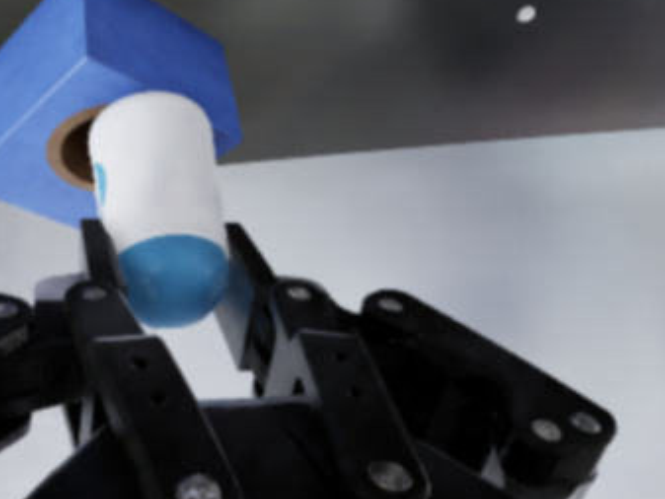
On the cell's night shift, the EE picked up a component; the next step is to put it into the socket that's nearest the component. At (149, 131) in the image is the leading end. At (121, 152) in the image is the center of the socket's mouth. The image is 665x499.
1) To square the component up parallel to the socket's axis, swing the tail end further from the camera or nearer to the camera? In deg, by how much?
further, 6 degrees
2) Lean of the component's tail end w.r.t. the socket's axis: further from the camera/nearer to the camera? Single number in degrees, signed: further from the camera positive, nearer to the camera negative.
-6
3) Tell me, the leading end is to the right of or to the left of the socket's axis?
right
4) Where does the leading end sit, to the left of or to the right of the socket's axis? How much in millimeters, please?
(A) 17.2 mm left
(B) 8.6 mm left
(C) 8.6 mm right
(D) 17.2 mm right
C
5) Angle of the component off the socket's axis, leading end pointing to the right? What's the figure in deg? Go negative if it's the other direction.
-2
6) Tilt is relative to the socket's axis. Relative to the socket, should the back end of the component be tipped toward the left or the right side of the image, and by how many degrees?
Toward the left side, 2 degrees
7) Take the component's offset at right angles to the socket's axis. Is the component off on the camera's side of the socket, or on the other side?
the camera's side
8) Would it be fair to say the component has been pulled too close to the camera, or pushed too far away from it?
pulled
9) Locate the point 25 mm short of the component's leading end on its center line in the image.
(159, 201)
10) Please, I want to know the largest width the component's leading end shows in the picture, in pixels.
117 px
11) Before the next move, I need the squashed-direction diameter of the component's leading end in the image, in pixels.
82 px
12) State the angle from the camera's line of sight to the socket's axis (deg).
53 degrees
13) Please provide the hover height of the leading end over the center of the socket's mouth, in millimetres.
3.6 mm
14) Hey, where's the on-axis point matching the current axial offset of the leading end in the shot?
(122, 162)
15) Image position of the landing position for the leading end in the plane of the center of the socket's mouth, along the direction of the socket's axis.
(148, 122)
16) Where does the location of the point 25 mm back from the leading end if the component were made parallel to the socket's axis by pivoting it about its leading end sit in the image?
(156, 207)
